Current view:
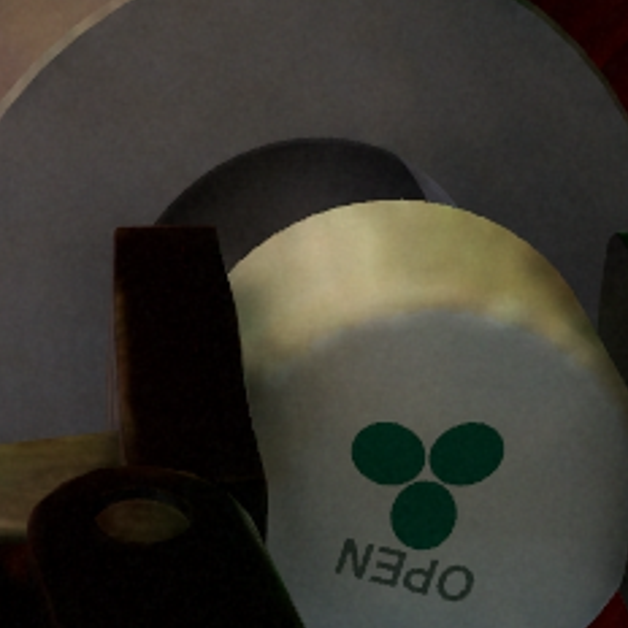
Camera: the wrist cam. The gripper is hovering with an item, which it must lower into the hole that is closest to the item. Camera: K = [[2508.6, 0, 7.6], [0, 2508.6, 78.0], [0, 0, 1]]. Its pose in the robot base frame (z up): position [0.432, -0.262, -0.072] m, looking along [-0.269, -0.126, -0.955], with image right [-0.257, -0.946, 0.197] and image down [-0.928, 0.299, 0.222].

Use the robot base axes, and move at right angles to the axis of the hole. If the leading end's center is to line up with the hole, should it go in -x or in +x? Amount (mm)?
-x, 2.9 mm

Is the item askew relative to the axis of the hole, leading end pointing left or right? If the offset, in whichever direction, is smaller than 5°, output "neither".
right

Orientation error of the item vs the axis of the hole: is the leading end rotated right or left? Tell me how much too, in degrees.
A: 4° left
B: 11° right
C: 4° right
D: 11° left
B

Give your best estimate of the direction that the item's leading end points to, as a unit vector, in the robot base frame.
[0.02, -0.20, -0.98]

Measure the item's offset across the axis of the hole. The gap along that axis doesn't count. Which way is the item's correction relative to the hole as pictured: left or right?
Right

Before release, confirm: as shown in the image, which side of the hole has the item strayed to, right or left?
Left

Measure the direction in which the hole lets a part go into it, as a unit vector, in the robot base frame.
[0.00, 0.00, -1.00]

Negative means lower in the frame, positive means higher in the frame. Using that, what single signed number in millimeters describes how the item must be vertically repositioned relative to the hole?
-2.7 mm

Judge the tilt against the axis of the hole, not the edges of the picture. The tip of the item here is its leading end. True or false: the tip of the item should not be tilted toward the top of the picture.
True

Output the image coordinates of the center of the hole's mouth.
(304,325)

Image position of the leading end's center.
(384,392)

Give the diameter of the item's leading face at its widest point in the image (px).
424 px

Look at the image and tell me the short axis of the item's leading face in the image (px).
382 px

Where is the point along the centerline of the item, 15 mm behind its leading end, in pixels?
(419,487)

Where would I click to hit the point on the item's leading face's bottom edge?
(375,581)

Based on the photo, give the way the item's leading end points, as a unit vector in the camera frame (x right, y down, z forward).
[-0.01, -0.30, 0.95]

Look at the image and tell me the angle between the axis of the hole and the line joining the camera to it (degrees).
26°

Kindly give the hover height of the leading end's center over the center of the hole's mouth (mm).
22.7 mm

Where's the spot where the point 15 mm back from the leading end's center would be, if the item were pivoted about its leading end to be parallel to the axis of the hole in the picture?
(462,470)

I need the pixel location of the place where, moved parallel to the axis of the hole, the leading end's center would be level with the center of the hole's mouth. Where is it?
(287,294)
